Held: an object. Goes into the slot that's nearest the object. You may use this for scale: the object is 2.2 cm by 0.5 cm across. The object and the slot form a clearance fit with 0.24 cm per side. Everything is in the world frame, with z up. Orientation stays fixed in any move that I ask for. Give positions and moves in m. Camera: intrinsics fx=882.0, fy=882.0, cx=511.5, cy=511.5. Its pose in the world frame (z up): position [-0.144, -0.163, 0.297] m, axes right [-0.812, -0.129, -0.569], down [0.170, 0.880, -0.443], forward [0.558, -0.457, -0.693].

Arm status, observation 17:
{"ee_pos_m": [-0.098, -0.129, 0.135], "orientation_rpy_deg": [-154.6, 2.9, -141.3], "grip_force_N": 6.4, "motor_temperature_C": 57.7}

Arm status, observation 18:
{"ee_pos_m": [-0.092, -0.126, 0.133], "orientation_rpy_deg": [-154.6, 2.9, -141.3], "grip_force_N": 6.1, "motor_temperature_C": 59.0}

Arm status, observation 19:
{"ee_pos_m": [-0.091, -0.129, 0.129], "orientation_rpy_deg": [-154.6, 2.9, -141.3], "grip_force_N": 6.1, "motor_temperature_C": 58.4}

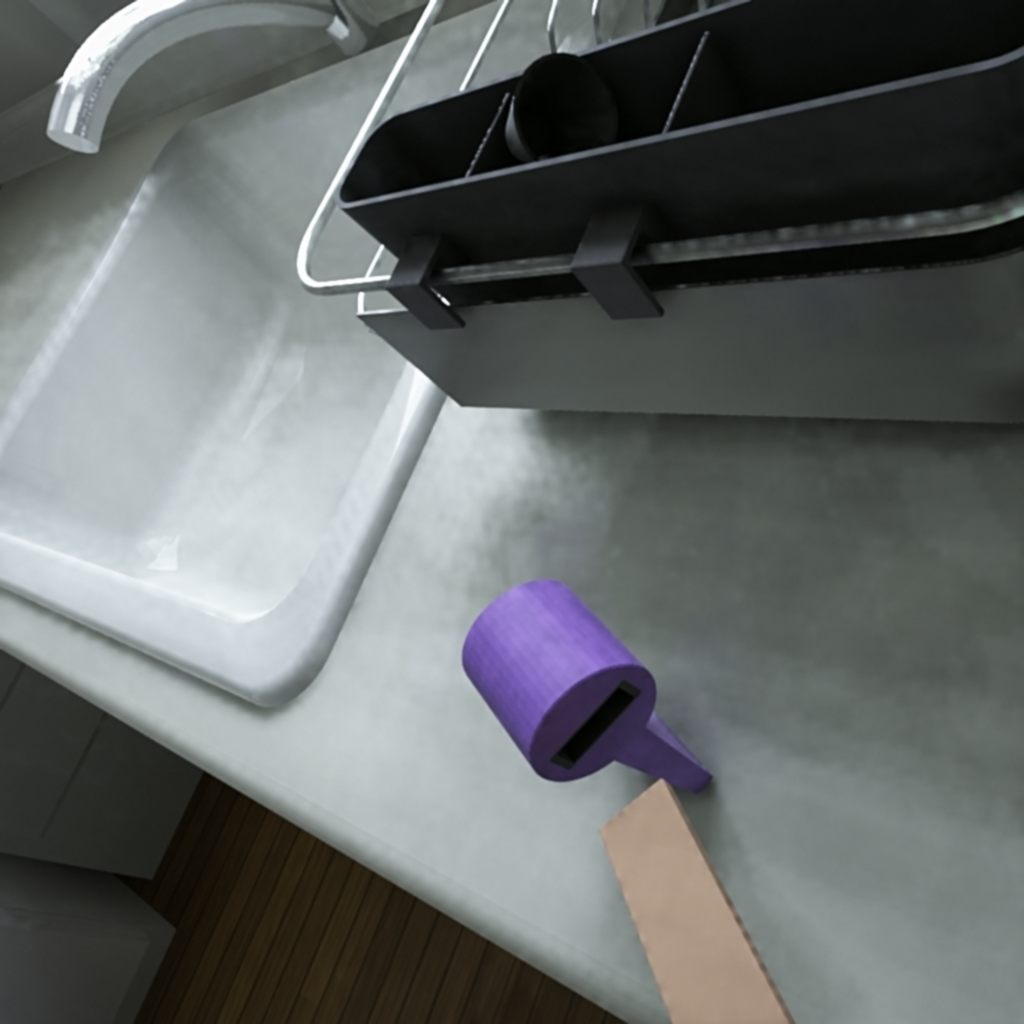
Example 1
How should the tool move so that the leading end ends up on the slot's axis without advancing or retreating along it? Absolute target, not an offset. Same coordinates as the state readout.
[-0.094, -0.132, 0.124]

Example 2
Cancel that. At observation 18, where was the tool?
[-0.092, -0.126, 0.133]

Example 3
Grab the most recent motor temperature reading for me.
58.4 C
